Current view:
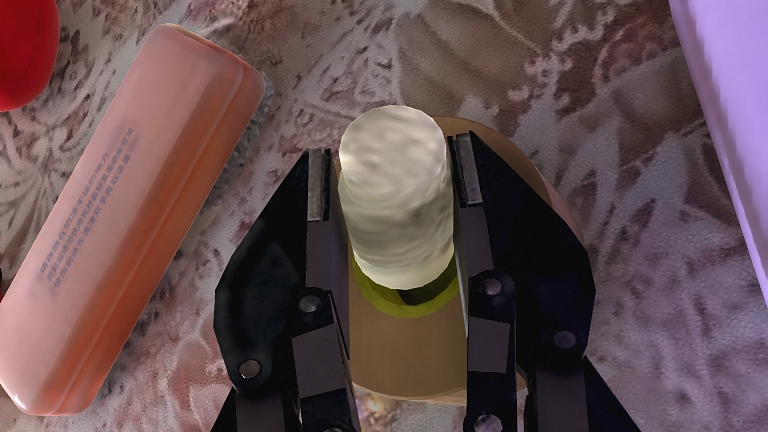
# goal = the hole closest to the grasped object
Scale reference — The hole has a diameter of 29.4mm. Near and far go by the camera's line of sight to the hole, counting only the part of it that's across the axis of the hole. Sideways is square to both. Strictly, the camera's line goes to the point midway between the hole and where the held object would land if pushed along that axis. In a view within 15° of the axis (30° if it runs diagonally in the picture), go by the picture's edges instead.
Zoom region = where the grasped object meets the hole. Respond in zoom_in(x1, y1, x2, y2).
zoom_in(190, 60, 550, 420)
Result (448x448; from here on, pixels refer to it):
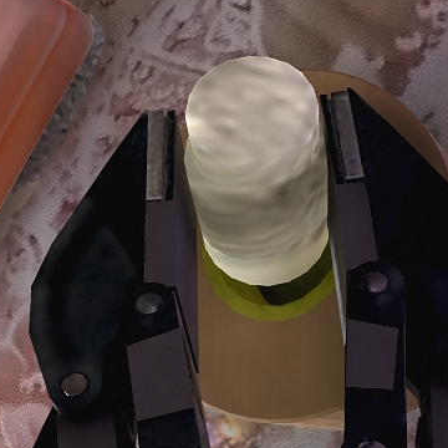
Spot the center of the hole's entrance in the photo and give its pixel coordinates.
x=275, y=236
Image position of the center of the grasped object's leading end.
x=266, y=231
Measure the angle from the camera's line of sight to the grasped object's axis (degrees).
28 deg
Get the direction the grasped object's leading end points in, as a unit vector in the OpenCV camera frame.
[0.08, 0.51, 0.86]
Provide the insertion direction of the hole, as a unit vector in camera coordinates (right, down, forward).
[0.46, 0.27, 0.85]
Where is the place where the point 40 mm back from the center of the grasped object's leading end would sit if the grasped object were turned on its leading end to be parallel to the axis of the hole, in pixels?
x=161, y=175
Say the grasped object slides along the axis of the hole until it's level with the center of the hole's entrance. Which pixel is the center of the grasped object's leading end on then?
x=276, y=237
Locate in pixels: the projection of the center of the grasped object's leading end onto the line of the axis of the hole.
x=264, y=230
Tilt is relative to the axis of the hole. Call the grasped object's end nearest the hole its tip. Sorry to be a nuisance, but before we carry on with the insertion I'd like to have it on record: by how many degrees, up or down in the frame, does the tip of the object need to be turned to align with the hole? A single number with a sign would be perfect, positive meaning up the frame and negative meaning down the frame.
+23°
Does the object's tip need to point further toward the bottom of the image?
No
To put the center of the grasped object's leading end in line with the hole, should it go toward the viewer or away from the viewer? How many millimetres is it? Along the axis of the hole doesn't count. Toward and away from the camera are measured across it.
away, 0.4 mm
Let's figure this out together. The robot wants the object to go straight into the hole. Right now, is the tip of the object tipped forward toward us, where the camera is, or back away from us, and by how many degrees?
Back away from us, 13 degrees.
